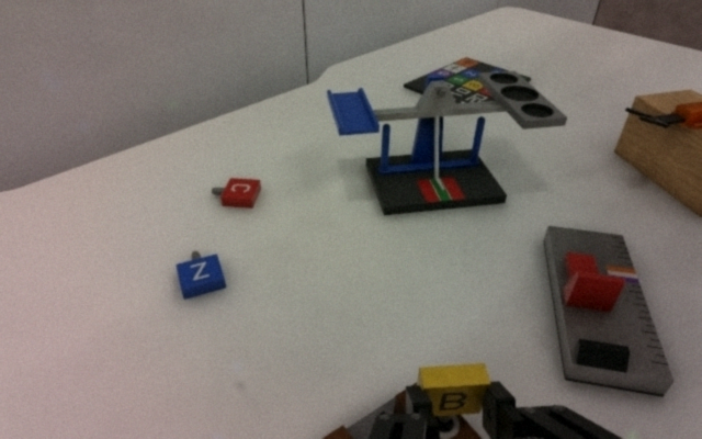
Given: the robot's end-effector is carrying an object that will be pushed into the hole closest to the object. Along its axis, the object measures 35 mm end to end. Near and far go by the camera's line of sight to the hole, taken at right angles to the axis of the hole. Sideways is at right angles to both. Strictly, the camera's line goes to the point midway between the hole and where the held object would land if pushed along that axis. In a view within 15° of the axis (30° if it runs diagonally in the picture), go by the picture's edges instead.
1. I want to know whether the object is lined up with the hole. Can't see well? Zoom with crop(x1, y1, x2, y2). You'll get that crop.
crop(370, 329, 480, 439)
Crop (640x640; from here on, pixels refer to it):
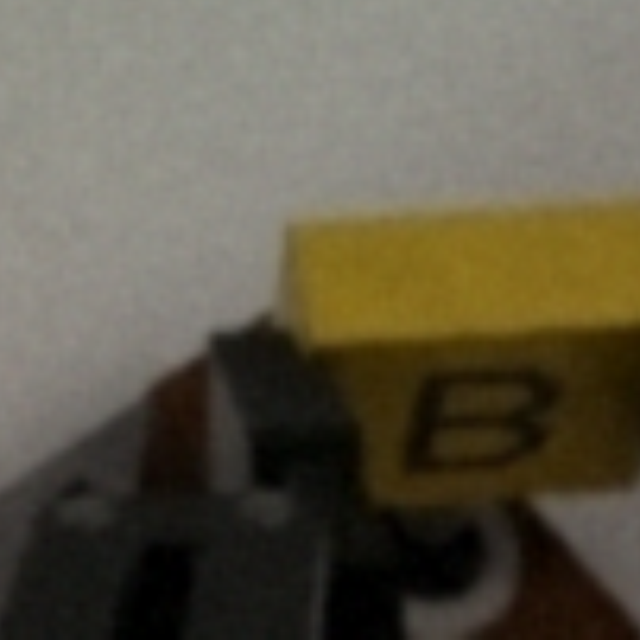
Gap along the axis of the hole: 1.4 mm
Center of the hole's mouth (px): (425, 547)
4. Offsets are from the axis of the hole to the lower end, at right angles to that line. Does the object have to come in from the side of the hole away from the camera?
Yes
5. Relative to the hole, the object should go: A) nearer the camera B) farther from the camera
A
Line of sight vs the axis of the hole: 31 degrees
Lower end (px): (428, 514)
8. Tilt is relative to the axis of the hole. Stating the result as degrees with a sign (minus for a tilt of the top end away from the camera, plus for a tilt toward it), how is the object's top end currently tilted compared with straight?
+4°
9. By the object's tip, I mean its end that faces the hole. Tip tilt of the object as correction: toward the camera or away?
As correction, the tip should be tilted 4° toward the camera.
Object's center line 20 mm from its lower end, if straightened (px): (463, 362)
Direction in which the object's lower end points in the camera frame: [0.01, 0.74, 0.68]
